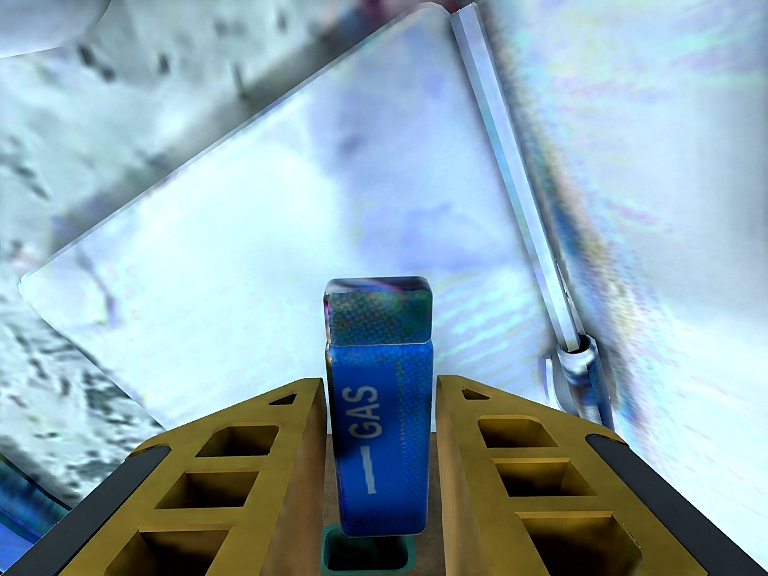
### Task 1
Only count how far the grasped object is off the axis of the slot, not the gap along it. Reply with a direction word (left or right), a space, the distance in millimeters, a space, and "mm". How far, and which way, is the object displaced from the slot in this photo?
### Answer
right 4.7 mm

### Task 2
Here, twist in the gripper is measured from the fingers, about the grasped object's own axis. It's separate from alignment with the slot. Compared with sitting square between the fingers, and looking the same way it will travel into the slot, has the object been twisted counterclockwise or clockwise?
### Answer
counterclockwise

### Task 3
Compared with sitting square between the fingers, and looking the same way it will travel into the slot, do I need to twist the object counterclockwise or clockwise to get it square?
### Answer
clockwise

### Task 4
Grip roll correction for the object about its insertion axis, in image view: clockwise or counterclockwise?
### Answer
clockwise

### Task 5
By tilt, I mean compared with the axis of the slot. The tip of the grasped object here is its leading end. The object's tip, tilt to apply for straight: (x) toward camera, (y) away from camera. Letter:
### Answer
y

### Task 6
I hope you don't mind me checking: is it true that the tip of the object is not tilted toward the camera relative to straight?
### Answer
No

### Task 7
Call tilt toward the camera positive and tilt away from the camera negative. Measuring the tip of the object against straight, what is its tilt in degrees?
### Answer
+5.8°
